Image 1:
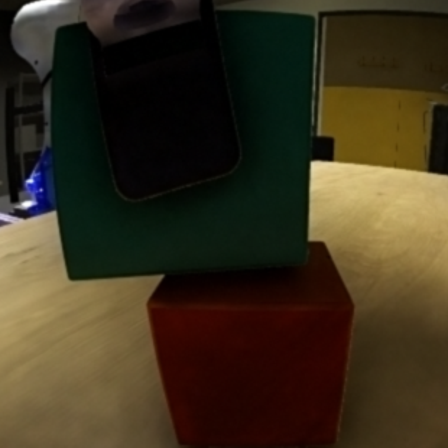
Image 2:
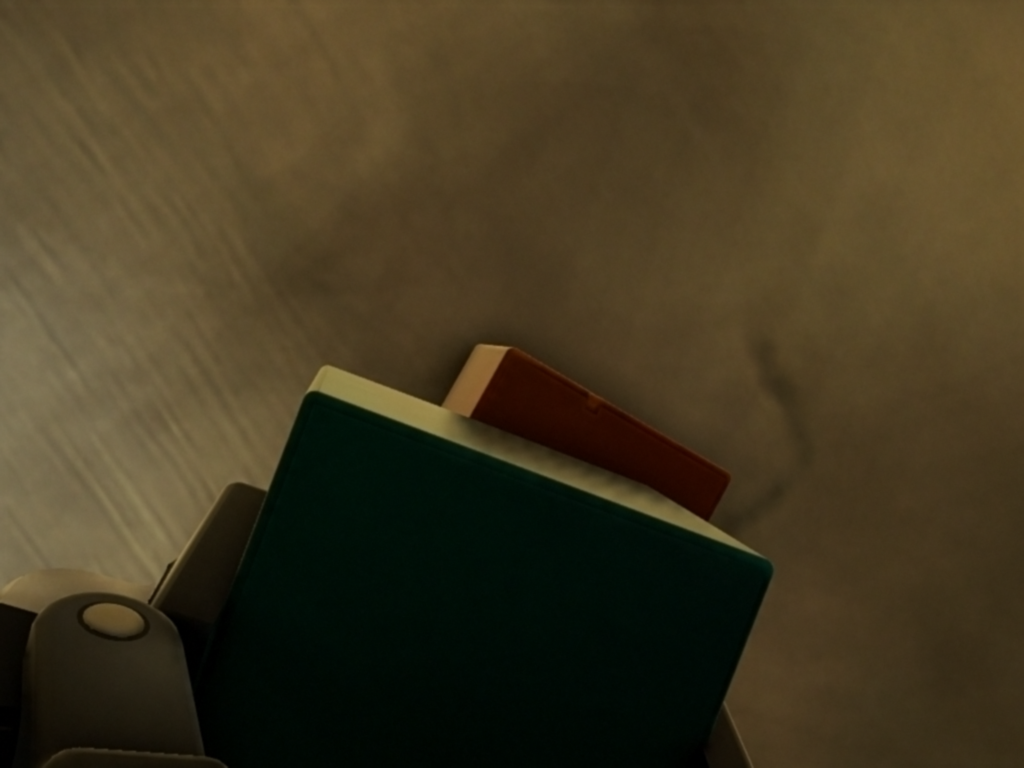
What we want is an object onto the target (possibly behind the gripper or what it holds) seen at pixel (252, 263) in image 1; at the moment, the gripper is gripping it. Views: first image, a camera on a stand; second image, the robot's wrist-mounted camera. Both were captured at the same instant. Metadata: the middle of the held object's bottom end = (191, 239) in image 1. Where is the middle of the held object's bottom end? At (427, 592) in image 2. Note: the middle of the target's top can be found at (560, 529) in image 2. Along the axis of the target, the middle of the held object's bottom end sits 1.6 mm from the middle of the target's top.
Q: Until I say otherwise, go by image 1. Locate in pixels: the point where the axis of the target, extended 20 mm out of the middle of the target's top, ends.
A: (253, 174)

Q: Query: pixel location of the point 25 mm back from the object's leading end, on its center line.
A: (187, 142)

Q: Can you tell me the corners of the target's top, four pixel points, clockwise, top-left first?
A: (187, 238), (325, 239), (358, 303), (141, 302)

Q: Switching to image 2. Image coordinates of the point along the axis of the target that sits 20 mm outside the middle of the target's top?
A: (591, 557)

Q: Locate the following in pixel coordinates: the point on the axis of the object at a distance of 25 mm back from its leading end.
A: (438, 645)

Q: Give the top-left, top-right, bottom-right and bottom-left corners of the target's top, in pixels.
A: (511, 343), (739, 476), (608, 708), (374, 584)

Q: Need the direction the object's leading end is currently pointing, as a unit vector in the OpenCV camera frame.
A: [-0.13, -0.07, 0.99]

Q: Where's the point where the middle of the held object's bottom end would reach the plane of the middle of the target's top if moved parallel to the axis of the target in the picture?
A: (426, 590)

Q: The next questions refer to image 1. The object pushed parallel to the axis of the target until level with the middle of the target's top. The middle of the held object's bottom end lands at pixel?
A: (191, 245)

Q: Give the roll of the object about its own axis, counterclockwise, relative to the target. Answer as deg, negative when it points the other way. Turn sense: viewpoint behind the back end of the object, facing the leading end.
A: +9

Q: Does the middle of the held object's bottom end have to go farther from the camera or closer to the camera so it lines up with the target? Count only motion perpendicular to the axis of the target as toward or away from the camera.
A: Closer

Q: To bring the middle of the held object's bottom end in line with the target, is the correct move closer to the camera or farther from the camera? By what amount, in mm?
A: 15.1 mm closer

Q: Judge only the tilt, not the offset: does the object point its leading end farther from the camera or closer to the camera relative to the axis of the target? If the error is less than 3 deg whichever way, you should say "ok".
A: ok

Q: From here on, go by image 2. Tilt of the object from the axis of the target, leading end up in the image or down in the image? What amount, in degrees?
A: 1 deg up

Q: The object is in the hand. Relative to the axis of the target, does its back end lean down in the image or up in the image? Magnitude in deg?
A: 1 deg down
